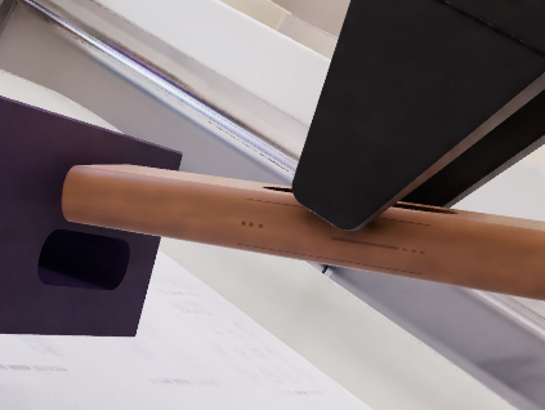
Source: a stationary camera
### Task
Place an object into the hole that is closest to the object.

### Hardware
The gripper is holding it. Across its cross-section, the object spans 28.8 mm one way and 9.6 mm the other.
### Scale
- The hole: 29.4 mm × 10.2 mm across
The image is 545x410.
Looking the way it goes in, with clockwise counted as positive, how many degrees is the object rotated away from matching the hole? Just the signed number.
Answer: -7

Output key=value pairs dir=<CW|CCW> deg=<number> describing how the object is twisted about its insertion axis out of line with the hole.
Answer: dir=CCW deg=7

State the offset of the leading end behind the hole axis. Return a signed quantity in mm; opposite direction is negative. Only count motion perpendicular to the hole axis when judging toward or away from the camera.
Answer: -7.8

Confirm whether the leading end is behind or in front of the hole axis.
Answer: in front

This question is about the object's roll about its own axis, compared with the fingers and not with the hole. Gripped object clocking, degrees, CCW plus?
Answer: +6°

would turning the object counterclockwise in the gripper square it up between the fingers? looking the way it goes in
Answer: no

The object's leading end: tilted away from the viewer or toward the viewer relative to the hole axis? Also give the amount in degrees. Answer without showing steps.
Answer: toward, 7°

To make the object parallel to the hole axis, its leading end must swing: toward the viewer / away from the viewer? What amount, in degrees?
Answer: away, 7°

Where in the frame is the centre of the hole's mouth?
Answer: (86, 261)

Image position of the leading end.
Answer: (101, 191)

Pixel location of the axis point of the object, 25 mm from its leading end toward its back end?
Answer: (235, 212)

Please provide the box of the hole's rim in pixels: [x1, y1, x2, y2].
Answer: [38, 229, 129, 290]

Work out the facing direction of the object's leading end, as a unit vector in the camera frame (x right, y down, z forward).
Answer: [-0.87, -0.15, 0.47]

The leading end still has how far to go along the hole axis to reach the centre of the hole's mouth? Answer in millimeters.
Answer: 4.0 mm

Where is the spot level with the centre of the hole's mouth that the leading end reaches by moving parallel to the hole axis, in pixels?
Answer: (83, 186)
